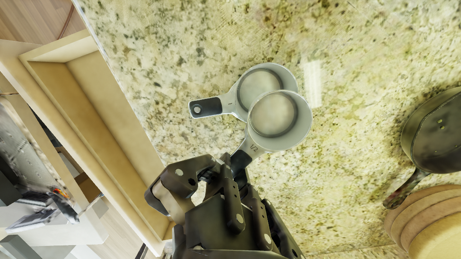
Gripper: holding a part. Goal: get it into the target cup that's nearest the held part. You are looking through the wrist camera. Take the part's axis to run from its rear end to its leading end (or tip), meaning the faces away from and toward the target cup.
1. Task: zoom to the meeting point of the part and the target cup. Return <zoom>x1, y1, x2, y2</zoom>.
<zoom>180, 0, 330, 150</zoom>
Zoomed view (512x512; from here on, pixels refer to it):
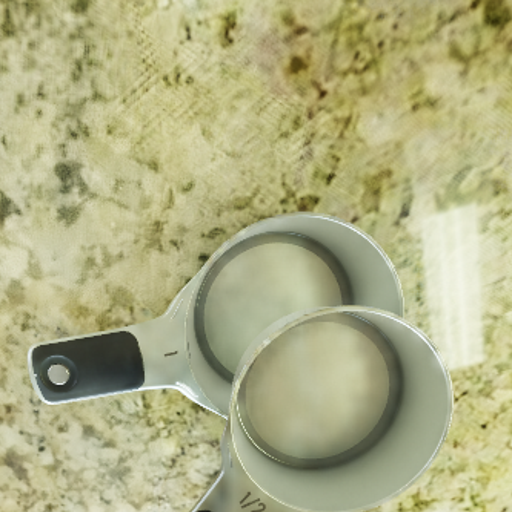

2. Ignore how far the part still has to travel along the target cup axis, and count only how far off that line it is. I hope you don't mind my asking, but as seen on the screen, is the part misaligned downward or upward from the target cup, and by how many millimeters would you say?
Downward, 22.0 mm

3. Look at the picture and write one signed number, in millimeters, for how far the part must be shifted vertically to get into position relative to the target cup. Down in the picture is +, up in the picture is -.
-22.0 mm

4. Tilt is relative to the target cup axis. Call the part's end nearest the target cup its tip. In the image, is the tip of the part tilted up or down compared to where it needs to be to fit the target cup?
down

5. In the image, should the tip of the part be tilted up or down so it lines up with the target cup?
up

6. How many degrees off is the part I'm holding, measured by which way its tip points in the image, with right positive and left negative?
2°

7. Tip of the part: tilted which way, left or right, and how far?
2° to the right
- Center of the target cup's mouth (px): (292, 333)
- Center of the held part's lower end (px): (316, 393)
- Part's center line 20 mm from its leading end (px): (328, 407)
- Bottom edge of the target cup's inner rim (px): (283, 432)
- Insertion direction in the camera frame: [0.02, -0.38, 0.92]
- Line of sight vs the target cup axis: 16 deg
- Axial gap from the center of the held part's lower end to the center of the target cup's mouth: 8.0 mm
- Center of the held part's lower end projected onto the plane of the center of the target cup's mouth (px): (311, 387)
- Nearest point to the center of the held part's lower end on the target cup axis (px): (296, 337)
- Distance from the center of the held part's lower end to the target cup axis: 24.0 mm
